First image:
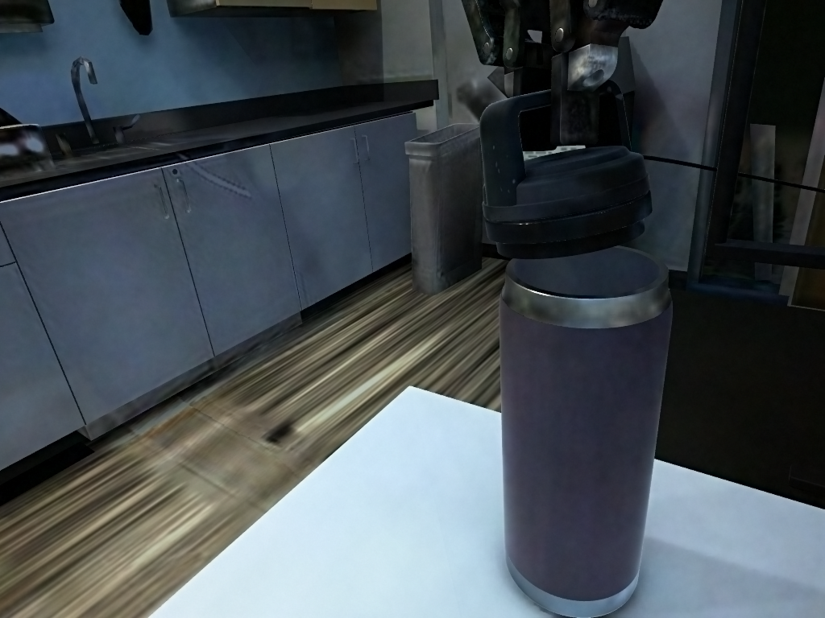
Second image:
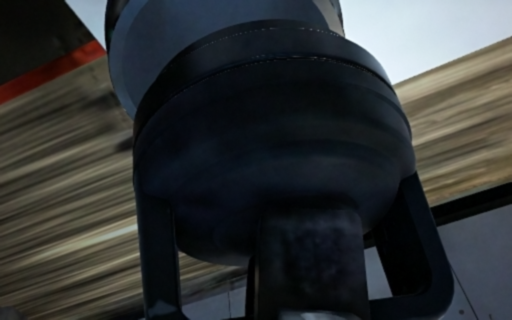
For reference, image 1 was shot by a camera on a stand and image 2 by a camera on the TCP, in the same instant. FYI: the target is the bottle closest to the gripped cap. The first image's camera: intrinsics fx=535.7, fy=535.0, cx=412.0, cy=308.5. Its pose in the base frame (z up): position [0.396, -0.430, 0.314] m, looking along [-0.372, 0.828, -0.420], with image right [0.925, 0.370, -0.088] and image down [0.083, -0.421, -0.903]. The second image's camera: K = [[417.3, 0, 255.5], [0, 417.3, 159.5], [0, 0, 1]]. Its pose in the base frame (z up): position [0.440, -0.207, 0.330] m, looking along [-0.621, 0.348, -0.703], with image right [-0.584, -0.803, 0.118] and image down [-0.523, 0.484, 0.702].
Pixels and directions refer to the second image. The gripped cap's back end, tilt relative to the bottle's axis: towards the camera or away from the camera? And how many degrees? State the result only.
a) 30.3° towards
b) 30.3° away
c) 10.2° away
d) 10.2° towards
c
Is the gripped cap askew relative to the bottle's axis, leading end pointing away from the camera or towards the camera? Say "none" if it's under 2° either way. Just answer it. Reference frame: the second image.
towards
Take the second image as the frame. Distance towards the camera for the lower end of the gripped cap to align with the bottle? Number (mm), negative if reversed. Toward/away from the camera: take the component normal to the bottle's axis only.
+4.7
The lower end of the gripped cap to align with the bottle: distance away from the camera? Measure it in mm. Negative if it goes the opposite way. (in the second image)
-4.7
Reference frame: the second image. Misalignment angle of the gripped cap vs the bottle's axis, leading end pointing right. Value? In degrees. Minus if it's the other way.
-0.8
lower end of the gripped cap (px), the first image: (568, 238)
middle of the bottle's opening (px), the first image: (583, 267)
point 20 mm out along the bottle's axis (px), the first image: (585, 229)
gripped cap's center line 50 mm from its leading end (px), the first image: (554, 133)
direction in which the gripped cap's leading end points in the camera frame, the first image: [0.21, 0.93, 0.29]
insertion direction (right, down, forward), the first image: [0.09, 0.90, 0.42]
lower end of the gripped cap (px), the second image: (260, 113)
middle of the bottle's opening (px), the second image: (231, 75)
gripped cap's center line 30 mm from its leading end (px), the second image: (278, 195)
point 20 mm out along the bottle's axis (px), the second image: (236, 113)
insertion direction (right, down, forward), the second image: [-0.12, -0.70, 0.70]
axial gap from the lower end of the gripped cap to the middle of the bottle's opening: 16.3 mm
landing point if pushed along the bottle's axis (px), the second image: (254, 83)
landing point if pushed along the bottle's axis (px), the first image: (567, 269)
